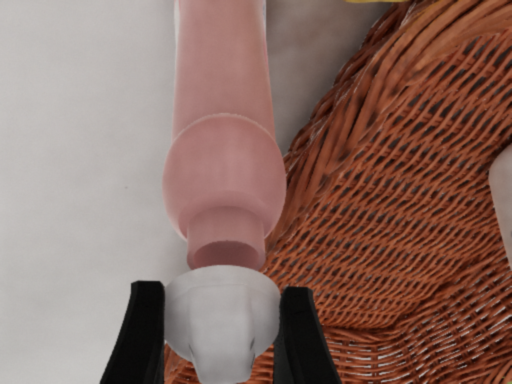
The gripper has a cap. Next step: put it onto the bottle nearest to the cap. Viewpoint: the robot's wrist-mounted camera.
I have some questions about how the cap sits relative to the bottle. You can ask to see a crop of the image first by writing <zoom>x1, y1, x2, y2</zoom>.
<zoom>80, 134, 330, 384</zoom>
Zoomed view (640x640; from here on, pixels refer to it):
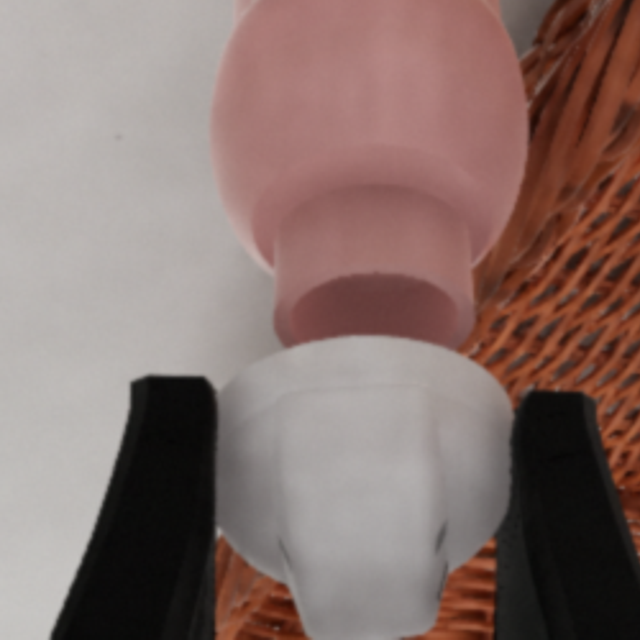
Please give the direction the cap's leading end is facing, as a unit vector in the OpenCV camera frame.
[-0.07, -0.70, 0.71]
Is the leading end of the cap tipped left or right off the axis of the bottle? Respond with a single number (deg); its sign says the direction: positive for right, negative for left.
-1.3
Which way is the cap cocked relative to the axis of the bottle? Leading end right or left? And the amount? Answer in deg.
Left, 1.3 deg
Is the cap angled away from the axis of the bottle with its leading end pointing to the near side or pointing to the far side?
Far side
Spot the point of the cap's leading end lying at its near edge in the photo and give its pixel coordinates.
x=357, y=328
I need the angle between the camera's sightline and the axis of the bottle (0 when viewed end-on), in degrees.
56.8 deg
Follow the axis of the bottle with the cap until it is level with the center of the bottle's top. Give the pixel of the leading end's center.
x=358, y=341
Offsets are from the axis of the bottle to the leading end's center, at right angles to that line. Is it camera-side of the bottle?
No.
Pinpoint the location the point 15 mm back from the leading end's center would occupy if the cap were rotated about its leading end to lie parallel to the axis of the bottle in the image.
x=361, y=579
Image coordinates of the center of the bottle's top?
x=374, y=321
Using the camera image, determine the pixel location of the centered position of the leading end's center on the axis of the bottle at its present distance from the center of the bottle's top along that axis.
x=375, y=405
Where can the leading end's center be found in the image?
x=359, y=425
